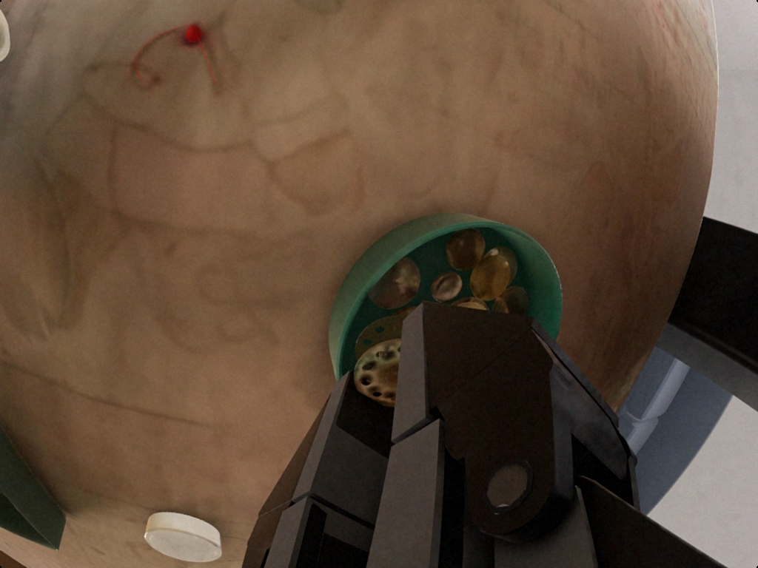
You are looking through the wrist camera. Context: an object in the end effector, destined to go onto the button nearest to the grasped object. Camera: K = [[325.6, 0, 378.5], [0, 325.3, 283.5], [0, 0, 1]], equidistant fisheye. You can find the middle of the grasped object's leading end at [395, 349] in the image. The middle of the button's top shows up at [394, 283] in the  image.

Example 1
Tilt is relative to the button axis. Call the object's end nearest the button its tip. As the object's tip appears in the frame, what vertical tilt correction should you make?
Tip tilted down
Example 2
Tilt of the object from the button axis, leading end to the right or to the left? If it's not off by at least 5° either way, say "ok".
right
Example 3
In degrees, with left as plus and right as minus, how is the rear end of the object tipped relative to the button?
+15°
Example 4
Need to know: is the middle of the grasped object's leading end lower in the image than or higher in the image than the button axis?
lower
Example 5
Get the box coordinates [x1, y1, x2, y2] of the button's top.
[367, 255, 421, 310]
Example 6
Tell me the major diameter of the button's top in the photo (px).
57 px
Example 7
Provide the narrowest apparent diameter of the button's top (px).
50 px
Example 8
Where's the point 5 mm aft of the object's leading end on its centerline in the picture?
[396, 361]
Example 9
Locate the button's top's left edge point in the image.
[366, 287]
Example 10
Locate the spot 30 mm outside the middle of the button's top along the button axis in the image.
[438, 327]
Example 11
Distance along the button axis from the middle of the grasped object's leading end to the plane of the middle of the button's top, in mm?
21.7 mm
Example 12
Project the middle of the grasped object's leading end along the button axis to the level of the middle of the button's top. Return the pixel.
[371, 313]
